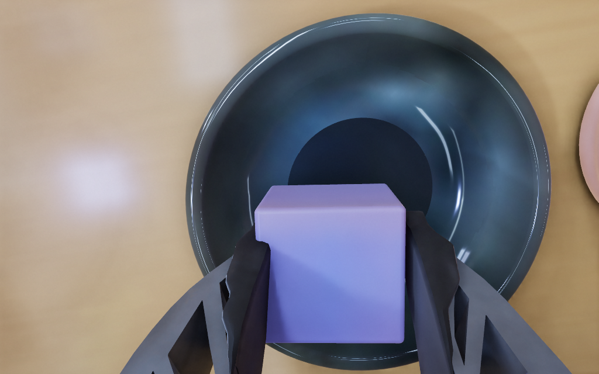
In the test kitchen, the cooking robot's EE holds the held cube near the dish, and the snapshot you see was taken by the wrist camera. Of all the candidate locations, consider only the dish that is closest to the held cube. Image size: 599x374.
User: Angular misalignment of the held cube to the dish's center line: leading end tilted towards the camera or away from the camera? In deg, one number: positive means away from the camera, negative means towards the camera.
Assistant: 3
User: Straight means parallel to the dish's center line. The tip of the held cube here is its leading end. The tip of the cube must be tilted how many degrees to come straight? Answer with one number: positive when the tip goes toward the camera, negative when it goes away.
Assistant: +3°
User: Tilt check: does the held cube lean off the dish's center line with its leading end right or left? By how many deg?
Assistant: Right, 1°
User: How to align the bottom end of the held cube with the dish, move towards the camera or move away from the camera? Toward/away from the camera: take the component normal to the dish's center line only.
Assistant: Towards
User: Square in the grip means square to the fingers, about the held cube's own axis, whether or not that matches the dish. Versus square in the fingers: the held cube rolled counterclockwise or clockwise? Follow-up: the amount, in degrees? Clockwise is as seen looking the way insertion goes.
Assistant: 0°
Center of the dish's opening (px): (367, 207)
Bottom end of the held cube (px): (329, 238)
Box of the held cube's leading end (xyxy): [270, 182, 387, 291]
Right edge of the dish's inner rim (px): (537, 168)
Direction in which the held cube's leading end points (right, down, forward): [0.06, -0.17, 0.98]
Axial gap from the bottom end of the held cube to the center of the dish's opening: 0.8 mm
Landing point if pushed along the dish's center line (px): (329, 237)
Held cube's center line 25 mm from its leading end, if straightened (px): (332, 277)
